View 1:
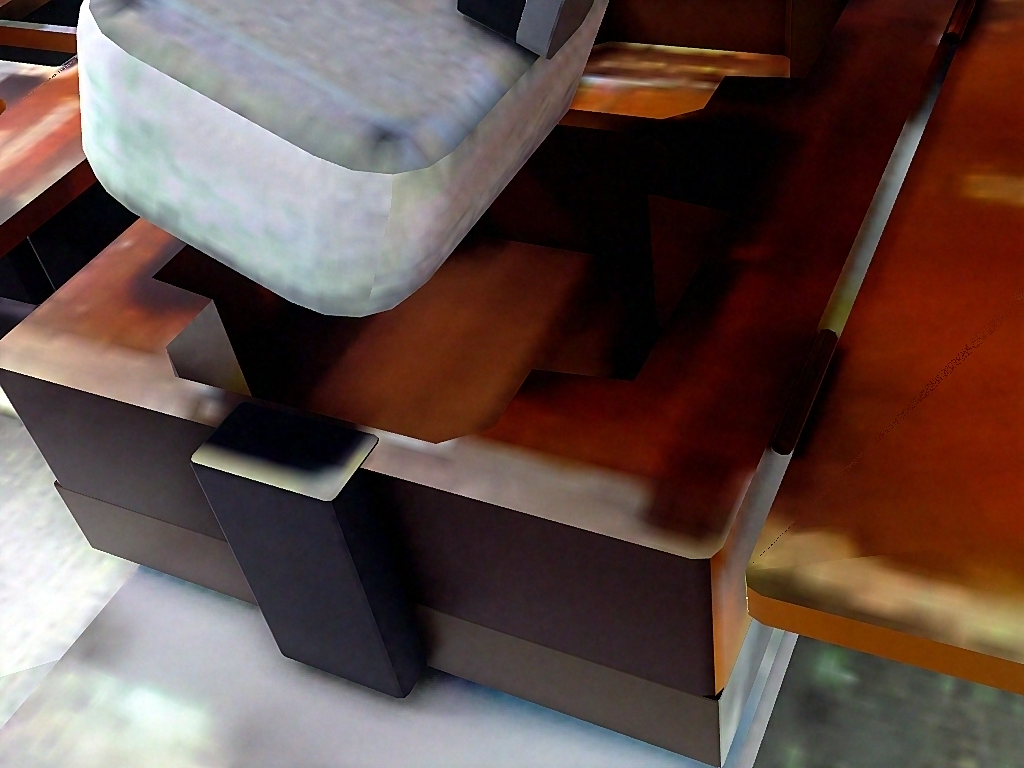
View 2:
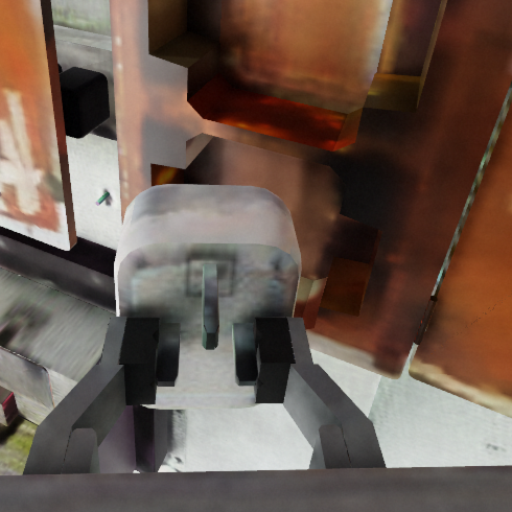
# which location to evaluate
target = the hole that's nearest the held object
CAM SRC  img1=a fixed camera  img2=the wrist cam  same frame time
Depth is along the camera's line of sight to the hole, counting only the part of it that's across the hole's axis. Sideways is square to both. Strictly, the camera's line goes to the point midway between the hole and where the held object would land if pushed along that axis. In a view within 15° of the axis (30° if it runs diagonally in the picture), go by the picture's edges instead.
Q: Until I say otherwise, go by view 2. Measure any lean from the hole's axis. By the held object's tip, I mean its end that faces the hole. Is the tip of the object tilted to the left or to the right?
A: The tip is tilted to the left.
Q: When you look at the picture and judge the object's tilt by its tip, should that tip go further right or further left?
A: The tip should go further right.
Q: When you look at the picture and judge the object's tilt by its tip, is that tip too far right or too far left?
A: The tip is too far left.
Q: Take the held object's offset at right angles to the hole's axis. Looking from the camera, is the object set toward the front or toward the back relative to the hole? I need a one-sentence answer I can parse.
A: It is set toward the back.
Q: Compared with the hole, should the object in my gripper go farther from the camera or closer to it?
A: It should go closer to the camera.
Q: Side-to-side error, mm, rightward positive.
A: -10 mm
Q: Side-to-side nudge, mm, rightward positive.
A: 10 mm
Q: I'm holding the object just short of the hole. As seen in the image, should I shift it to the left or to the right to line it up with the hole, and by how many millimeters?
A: To the right, 10 mm
